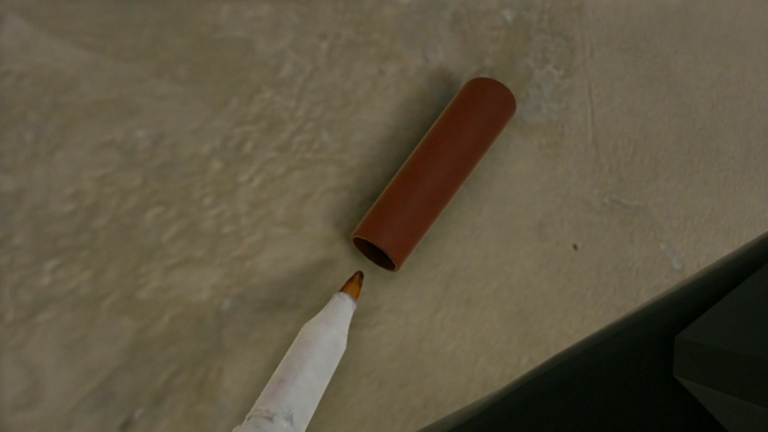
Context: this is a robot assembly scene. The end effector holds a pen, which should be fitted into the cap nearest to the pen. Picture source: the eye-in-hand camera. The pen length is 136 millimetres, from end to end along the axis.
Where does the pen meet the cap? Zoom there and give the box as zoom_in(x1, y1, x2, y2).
zoom_in(260, 220, 450, 410)
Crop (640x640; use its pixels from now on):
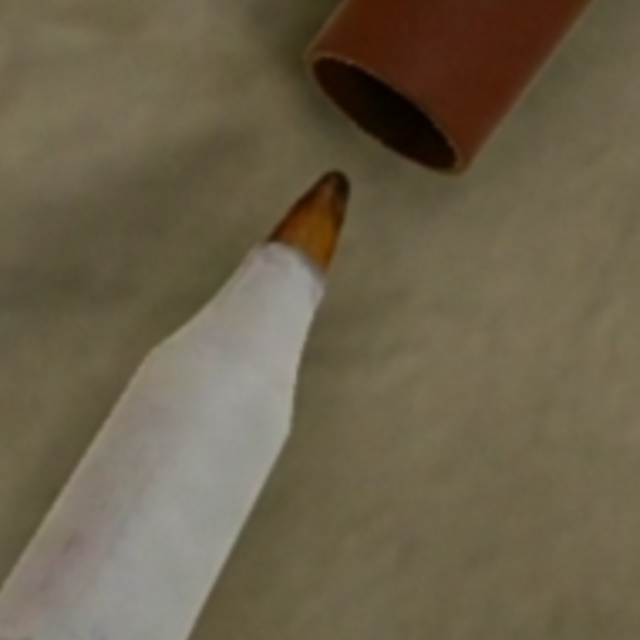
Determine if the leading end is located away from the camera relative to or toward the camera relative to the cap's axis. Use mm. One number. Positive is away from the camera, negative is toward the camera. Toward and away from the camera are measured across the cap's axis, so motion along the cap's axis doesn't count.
1.8
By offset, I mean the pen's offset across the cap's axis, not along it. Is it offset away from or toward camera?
Away
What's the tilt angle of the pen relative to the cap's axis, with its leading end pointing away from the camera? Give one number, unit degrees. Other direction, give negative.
24
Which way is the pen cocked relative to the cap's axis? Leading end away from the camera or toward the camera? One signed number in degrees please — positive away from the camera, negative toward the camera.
24
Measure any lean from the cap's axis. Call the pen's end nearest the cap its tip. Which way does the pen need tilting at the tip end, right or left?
Right
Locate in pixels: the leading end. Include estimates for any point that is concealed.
(340, 175)
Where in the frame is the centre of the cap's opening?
(384, 113)
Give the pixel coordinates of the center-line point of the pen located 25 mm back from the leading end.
(132, 546)
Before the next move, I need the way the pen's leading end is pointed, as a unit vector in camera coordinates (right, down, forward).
[0.36, -0.62, 0.70]
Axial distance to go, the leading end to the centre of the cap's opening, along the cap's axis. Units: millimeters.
3.7 mm
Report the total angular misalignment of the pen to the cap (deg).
25 degrees
